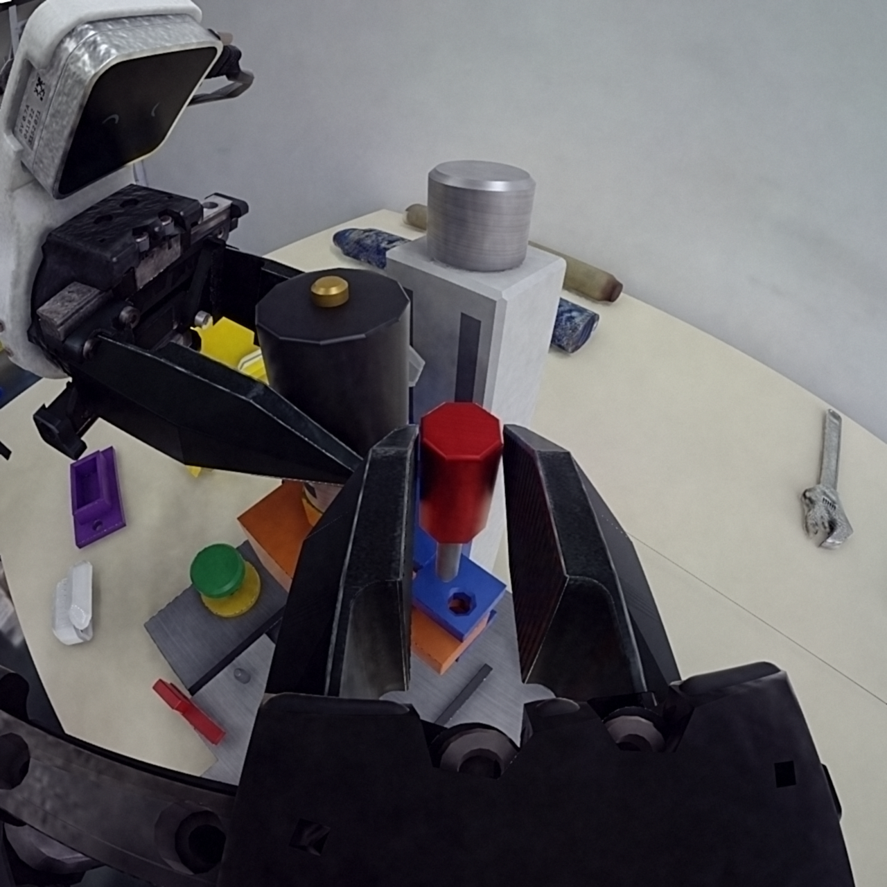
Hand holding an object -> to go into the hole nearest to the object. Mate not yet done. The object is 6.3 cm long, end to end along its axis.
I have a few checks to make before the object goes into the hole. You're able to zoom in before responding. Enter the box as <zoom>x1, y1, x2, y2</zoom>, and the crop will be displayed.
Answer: <zoom>390, 500, 510, 620</zoom>
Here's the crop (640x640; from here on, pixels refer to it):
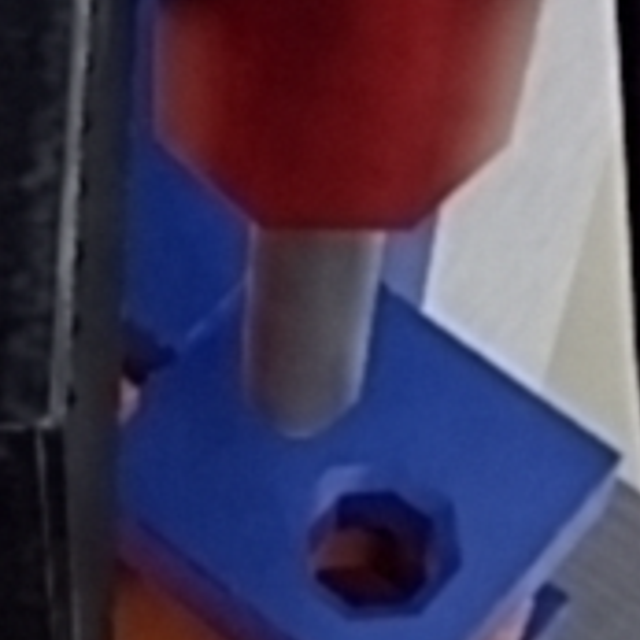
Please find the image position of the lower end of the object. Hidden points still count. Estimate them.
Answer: (296, 417)
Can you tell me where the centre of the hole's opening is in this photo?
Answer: (374, 540)
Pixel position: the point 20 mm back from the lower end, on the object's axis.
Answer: (316, 239)
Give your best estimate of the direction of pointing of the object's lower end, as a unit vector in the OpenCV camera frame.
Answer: [-0.04, 0.67, 0.74]
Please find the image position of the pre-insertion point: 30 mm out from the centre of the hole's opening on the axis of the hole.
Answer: (419, 293)
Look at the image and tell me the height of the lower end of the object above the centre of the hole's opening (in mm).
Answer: 9.9
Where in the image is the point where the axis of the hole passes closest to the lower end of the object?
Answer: (387, 470)
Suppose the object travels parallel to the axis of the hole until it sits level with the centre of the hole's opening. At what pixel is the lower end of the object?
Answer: (288, 490)
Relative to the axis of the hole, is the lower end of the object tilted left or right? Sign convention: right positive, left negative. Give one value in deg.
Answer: -0.2
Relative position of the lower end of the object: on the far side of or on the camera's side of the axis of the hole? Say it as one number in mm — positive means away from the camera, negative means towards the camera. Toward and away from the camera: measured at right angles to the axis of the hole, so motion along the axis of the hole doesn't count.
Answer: 2.5
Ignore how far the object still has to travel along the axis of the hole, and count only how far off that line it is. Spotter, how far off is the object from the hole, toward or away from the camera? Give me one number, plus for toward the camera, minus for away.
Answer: -2.5 mm
